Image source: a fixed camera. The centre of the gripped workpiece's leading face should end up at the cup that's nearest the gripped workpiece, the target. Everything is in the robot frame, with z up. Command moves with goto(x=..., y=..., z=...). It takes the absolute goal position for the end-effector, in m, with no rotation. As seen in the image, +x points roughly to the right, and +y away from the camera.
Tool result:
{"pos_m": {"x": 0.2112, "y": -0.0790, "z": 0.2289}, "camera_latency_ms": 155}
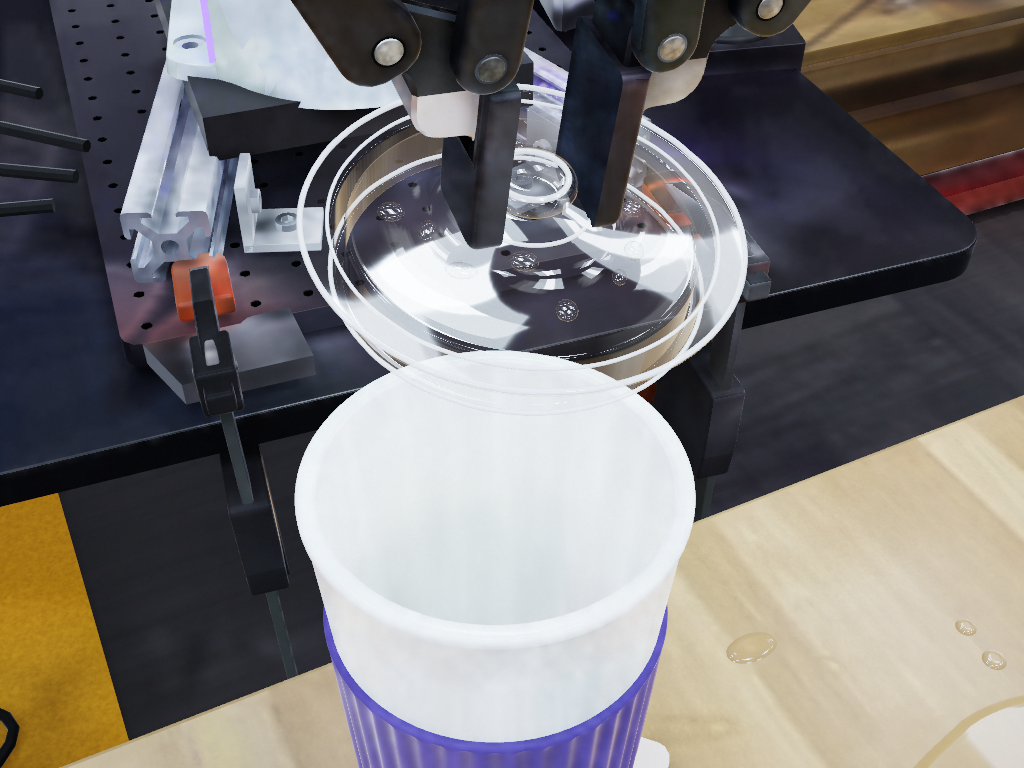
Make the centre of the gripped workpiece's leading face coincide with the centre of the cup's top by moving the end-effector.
goto(x=0.2089, y=-0.1043, z=0.1901)
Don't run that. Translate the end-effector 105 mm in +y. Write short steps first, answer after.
Now at {"x": 0.2112, "y": -0.0790, "z": 0.2289}
Move by {"x": 0.0000, "y": 0.1050, "z": 0.0000}
x: 0.2112 + 0.0000 = 0.2112
y: -0.0790 + 0.1050 = 0.0260
z: 0.2289 + 0.0000 = 0.2289
Final answer: goto(x=0.2112, y=0.0260, z=0.2289)
